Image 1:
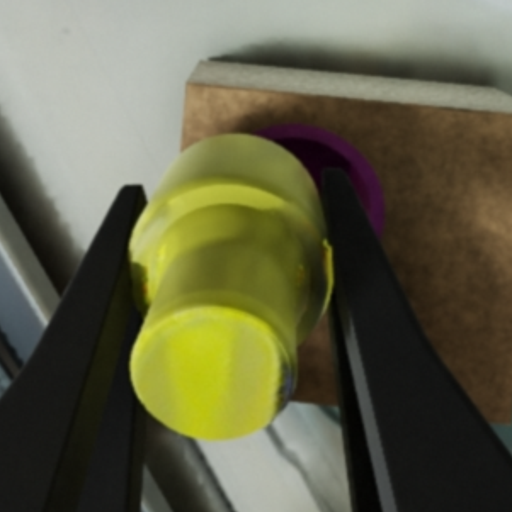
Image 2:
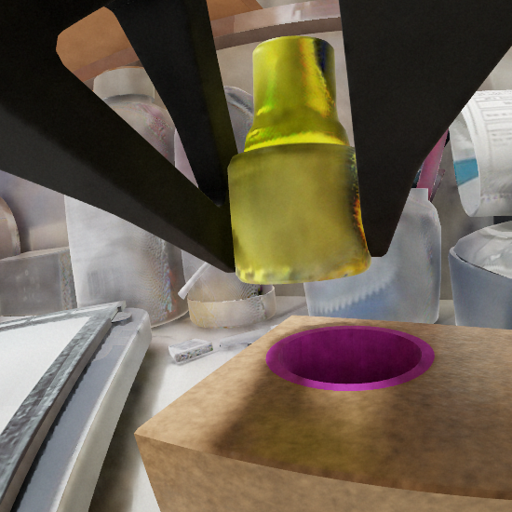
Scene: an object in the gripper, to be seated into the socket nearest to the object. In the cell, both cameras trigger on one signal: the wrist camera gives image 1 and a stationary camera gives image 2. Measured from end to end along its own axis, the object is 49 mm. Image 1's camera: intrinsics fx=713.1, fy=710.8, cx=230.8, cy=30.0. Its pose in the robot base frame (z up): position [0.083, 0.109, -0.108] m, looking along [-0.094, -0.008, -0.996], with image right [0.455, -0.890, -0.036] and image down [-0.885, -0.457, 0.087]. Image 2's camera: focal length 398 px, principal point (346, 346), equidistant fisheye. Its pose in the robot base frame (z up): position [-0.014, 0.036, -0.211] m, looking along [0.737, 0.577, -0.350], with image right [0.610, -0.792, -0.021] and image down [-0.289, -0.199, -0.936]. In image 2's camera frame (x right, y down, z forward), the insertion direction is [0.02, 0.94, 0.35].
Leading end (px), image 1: (237, 216)
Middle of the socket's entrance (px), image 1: (293, 214)
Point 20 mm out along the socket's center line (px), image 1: (299, 256)
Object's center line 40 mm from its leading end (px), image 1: (219, 335)
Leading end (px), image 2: (303, 272)
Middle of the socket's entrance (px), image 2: (349, 351)
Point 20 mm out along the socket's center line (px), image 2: (347, 252)
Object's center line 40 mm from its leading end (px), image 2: (293, 84)
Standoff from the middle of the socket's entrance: 15 mm
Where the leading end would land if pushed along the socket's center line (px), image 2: (307, 341)
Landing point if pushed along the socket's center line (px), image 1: (240, 188)

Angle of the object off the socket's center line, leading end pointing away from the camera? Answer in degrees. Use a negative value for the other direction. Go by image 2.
-1

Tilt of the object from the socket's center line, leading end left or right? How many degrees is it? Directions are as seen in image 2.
Right, 1°

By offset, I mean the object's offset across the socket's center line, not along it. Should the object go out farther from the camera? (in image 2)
No

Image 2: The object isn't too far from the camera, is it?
Yes, it is.

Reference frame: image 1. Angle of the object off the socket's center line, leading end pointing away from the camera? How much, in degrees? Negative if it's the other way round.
1

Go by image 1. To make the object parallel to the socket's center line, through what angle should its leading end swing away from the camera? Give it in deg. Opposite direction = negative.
-1
